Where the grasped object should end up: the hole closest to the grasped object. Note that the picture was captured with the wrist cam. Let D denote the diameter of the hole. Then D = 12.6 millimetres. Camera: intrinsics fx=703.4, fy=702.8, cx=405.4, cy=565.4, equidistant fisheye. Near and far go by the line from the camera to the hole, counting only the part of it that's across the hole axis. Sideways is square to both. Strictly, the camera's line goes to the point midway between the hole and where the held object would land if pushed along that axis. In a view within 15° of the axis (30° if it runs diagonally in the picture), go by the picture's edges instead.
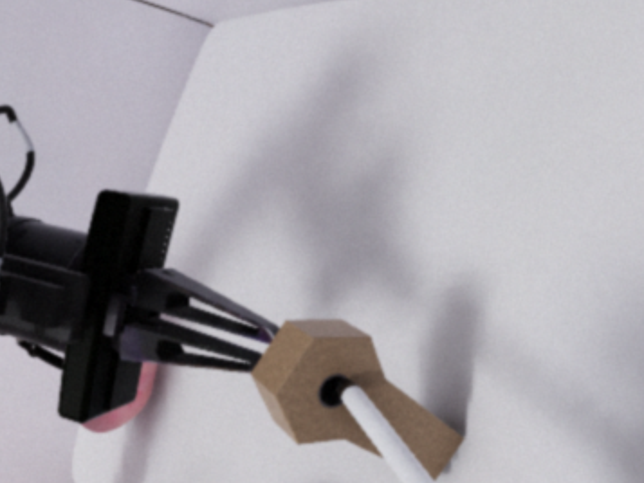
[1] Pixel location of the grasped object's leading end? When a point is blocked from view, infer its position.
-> (343, 383)

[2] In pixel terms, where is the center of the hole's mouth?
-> (334, 391)

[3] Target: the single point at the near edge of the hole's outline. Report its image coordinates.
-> (324, 383)

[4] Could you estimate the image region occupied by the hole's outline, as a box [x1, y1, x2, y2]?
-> [320, 376, 348, 405]

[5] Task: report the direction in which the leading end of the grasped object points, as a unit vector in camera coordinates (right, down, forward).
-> [-0.45, -0.68, 0.58]

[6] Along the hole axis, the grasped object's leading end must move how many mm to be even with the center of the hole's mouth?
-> 0.4 mm

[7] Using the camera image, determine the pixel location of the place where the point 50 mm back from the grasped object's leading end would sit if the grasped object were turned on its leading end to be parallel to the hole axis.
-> (414, 436)

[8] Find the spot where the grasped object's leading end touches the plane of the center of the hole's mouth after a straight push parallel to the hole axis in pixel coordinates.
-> (342, 383)

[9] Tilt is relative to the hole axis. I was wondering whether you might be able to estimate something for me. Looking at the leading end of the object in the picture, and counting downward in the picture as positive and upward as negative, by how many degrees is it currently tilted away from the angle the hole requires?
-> -10°

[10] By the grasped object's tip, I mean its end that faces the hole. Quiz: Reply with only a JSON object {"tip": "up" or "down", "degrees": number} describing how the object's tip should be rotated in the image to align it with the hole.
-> {"tip": "down", "degrees": 10}

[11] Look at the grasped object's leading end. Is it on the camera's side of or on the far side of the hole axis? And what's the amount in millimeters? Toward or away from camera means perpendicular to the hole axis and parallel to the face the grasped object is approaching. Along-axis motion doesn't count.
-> far side, 0.8 mm
